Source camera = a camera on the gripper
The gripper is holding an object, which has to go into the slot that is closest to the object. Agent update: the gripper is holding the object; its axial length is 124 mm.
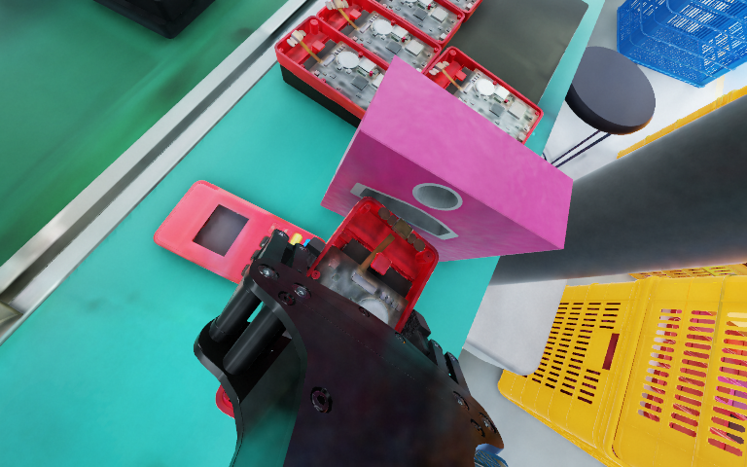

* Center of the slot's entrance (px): (407, 212)
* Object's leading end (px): (402, 225)
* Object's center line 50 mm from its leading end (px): (359, 293)
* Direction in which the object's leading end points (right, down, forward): [0.52, -0.77, 0.37]
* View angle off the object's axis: 63°
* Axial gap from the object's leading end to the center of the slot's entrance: 8.8 mm
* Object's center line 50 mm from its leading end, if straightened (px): (375, 302)
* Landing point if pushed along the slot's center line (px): (407, 212)
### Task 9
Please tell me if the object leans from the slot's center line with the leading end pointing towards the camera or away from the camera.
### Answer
Away
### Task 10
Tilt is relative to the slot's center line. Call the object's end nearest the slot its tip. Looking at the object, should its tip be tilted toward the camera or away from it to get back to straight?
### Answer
toward
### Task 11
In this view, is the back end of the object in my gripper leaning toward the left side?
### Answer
Yes
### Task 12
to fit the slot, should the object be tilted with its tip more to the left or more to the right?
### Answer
left
